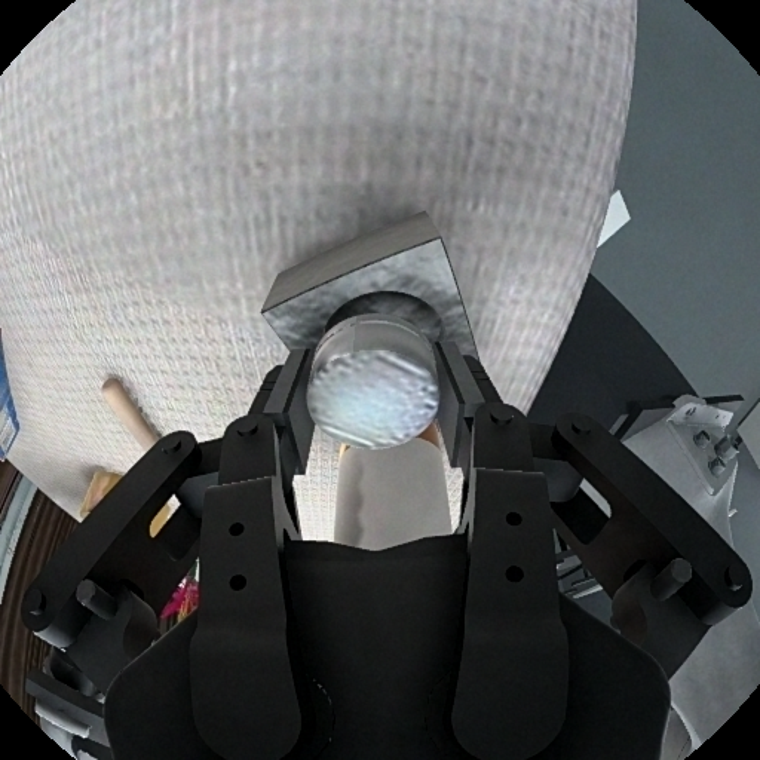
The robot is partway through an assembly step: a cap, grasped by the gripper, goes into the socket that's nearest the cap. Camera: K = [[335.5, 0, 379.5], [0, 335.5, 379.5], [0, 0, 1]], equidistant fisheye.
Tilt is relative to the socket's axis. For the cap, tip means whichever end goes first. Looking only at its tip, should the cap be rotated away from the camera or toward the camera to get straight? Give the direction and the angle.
Toward the camera, 7°

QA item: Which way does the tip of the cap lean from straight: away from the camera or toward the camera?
The tip leans 7° away from the camera.

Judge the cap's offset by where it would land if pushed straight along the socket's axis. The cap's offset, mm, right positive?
-4.2 mm

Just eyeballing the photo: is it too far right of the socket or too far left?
It's too far left.
